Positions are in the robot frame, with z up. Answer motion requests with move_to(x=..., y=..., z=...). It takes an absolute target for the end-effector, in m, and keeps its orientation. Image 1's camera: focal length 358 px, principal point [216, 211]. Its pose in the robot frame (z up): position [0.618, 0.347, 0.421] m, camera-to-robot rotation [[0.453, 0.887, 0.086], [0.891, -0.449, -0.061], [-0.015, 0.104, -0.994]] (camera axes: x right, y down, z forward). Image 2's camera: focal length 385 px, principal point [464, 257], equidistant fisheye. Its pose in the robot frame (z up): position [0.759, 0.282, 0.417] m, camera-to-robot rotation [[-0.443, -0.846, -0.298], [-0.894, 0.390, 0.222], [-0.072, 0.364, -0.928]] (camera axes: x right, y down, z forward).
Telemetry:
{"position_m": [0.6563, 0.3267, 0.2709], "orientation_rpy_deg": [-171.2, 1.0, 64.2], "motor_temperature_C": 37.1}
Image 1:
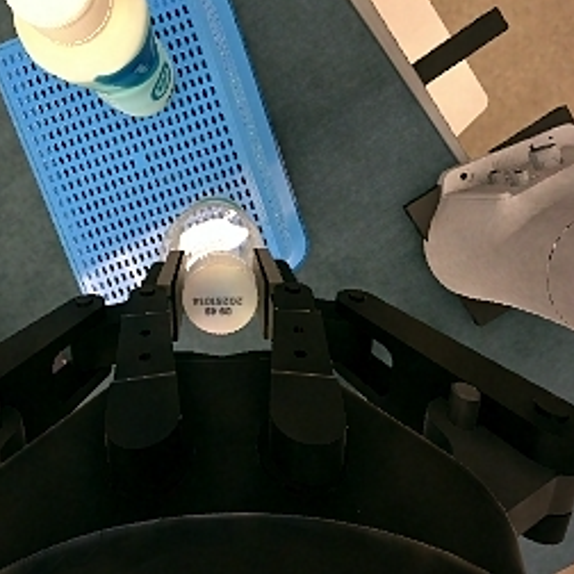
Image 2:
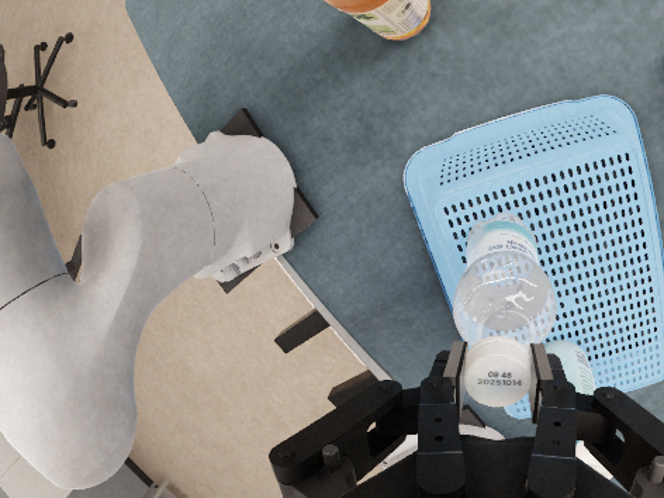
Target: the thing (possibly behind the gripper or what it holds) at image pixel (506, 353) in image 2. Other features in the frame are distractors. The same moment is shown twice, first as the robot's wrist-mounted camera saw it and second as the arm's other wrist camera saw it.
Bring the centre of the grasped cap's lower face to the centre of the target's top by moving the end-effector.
move_to(x=0.6543, y=0.3230, z=0.2622)
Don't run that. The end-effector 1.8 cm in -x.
move_to(x=0.6383, y=0.3267, z=0.2709)
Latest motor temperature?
37.1 C
